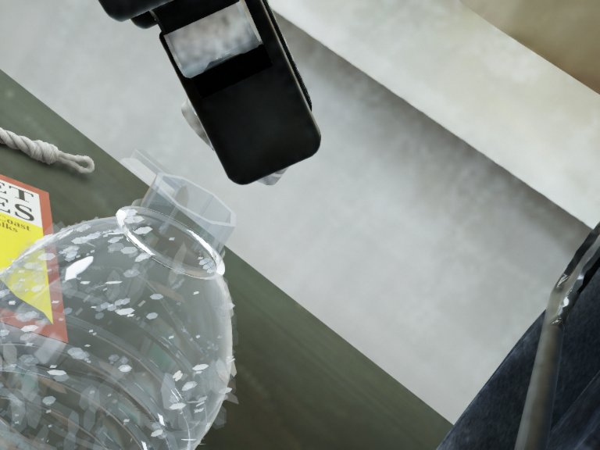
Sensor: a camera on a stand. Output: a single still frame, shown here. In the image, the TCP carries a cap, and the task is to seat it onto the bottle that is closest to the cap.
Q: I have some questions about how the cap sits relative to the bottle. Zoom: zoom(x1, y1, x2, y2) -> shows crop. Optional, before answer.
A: zoom(140, 60, 340, 260)
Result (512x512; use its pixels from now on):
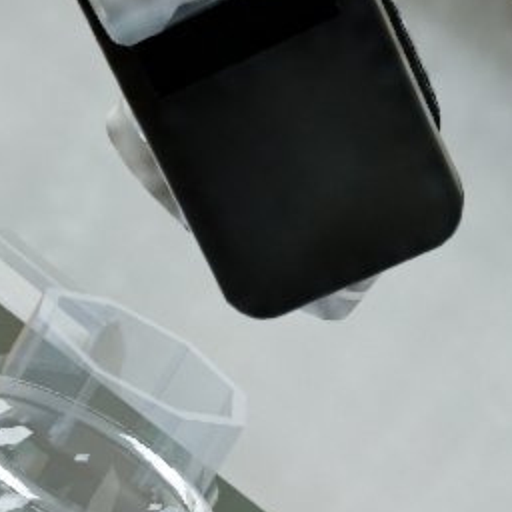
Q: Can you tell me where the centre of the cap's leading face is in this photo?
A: (227, 217)
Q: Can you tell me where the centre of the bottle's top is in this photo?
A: (145, 356)
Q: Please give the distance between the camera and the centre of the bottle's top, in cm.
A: 22.7 cm
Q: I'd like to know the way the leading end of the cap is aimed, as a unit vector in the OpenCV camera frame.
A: [-0.65, 0.73, 0.24]
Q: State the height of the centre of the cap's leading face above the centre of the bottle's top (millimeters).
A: 16
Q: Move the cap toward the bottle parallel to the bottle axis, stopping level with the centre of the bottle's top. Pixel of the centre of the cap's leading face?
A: (144, 356)
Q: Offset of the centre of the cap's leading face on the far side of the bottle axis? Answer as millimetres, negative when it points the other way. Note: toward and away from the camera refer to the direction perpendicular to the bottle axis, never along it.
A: 0
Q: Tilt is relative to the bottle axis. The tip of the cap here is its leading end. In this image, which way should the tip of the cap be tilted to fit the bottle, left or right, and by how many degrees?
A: Right, 9 degrees
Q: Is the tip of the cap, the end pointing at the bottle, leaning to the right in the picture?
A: No
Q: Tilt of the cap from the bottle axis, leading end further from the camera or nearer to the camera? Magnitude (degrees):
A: 1 degree nearer
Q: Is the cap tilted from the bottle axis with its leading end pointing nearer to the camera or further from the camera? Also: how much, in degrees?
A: 1 degree nearer
